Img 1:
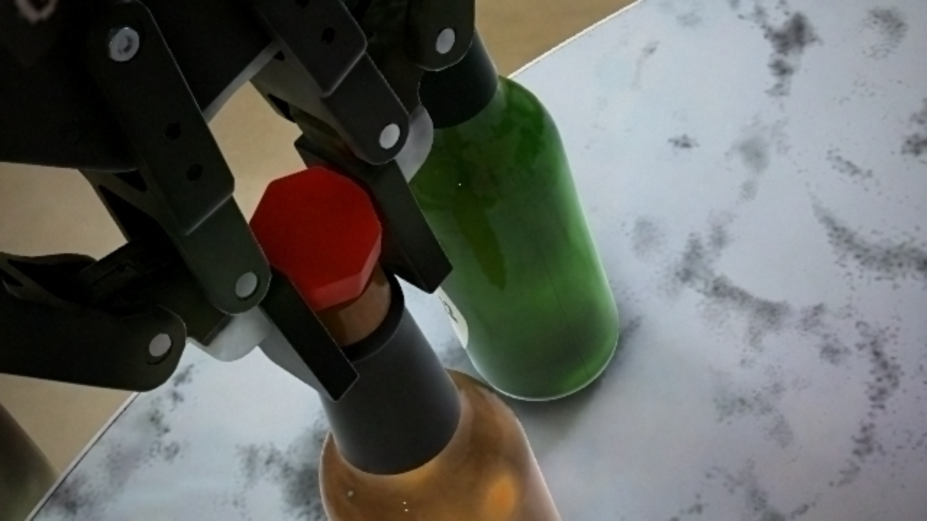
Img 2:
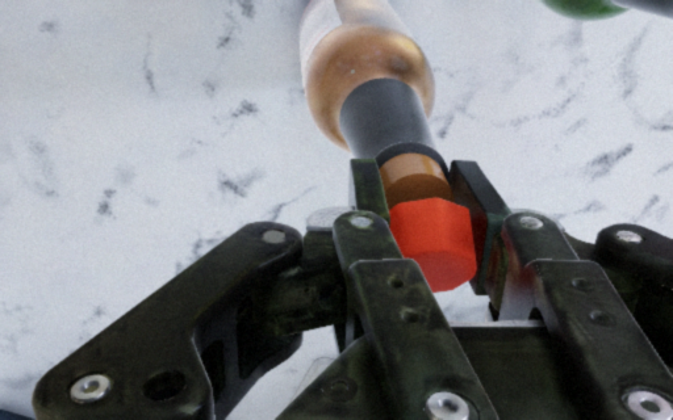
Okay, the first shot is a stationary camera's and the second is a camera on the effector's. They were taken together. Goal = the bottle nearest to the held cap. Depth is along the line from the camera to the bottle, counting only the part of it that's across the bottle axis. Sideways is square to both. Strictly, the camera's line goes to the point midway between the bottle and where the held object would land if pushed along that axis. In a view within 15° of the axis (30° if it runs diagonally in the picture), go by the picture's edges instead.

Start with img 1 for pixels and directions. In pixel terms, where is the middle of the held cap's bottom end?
(313, 249)

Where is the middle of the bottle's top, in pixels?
(325, 272)

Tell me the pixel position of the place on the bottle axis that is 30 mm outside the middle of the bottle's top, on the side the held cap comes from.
(272, 179)

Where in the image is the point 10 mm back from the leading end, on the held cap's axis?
(313, 232)

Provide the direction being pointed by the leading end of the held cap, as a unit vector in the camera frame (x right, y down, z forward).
[-0.09, 0.30, 0.95]

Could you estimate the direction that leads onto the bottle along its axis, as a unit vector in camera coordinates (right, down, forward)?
[0.24, 0.56, 0.79]

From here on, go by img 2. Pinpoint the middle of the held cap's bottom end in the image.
(423, 224)

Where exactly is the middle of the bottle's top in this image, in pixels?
(416, 206)

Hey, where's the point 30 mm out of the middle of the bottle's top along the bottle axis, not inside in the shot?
(443, 274)

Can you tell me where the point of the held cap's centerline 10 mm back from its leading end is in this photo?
(427, 259)

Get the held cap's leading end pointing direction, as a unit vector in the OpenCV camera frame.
[-0.03, -0.83, 0.55]

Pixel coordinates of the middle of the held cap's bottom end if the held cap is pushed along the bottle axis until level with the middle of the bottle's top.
(416, 208)

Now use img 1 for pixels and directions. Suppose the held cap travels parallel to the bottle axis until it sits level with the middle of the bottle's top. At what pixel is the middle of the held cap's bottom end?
(327, 273)

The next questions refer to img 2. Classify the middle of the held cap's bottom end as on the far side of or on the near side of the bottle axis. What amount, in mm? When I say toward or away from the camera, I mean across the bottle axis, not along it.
0 mm

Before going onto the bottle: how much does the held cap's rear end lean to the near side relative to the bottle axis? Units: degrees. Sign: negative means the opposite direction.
-23.3

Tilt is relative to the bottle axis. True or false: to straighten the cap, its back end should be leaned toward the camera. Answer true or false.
true

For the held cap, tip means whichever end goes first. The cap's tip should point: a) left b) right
a

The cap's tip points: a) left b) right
b

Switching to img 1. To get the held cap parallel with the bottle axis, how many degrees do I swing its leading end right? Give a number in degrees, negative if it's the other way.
8.3

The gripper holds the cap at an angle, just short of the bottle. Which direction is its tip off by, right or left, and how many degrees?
Left, 8.3 degrees
